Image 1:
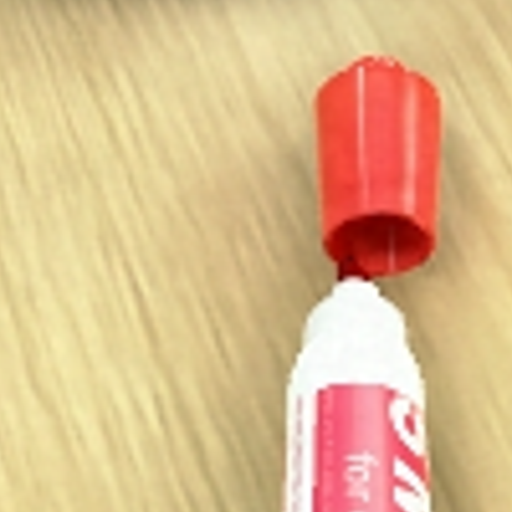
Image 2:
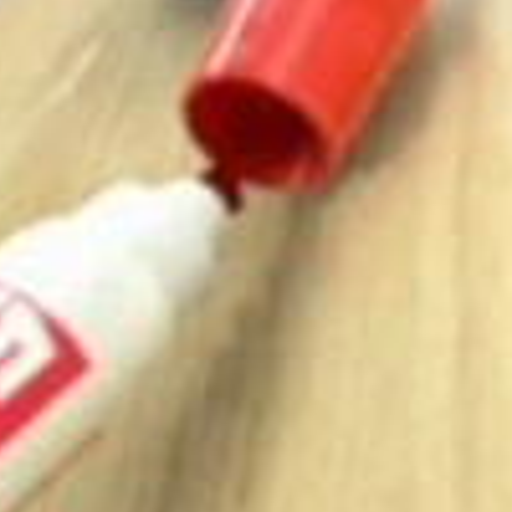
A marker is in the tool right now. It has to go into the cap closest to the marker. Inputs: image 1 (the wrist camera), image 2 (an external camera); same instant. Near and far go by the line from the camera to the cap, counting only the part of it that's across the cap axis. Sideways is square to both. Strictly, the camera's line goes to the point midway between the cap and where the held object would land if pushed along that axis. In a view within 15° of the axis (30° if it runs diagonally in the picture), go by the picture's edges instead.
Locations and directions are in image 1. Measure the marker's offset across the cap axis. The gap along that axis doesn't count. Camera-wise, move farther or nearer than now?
Nearer

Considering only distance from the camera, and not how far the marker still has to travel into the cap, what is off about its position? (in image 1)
It is too far from the camera

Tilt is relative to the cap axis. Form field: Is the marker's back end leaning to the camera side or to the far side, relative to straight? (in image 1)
The back end leans 16° to the camera side.

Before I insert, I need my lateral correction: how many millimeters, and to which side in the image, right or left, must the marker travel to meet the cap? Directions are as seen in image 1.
4.0 mm, right
